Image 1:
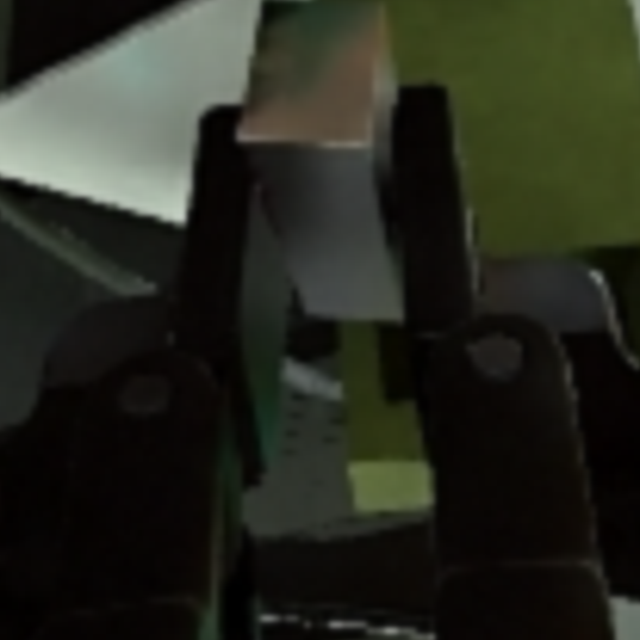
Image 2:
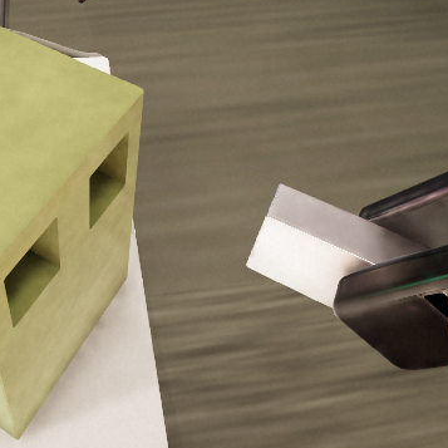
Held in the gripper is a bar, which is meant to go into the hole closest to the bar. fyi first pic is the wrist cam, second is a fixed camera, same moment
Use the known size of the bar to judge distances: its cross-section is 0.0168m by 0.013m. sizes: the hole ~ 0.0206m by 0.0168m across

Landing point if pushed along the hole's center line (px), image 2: [129, 159]
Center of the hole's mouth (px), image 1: [430, 329]
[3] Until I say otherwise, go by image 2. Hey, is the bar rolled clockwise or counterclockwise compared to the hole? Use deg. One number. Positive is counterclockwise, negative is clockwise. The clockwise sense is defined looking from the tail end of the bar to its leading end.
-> -11
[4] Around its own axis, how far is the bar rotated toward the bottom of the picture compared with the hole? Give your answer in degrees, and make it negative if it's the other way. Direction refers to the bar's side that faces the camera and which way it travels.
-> -11
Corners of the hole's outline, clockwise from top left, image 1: [370, 270], [474, 259], [492, 392], [383, 404]
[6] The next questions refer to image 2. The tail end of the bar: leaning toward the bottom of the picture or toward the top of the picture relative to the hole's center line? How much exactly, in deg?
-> 2 degrees up
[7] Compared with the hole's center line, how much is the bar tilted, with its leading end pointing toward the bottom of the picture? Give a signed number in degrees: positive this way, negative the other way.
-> +2
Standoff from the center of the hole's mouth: 35 mm
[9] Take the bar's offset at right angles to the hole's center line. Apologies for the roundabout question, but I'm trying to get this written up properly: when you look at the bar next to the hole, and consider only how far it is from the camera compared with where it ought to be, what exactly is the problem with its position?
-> It's too far from the camera
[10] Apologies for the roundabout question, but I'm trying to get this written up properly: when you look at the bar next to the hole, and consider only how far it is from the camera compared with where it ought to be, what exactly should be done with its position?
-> Move it closer to the camera
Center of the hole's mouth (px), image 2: [109, 181]
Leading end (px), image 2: [262, 224]
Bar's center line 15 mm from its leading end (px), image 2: [326, 253]
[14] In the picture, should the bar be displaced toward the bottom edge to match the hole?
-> Yes
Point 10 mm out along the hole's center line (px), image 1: [431, 313]
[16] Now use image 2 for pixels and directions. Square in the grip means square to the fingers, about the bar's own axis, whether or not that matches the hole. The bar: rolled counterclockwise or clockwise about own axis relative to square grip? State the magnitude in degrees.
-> 11 degrees clockwise
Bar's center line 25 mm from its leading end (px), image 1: [343, 191]
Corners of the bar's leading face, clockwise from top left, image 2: [280, 181], [259, 231], [243, 266], [265, 215]
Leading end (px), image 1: [361, 258]
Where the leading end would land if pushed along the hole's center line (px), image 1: [366, 324]
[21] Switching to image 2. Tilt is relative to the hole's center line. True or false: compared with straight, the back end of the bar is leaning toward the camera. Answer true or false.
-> false
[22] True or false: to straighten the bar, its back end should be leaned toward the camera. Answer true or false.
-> true
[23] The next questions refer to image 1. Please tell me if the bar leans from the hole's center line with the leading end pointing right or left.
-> Right
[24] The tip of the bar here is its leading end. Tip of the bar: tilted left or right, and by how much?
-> Right by 3°
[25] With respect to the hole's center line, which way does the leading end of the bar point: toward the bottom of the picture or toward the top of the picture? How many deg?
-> 1 degree down
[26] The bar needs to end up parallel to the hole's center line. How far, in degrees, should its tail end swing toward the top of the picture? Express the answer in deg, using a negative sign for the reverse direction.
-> -1
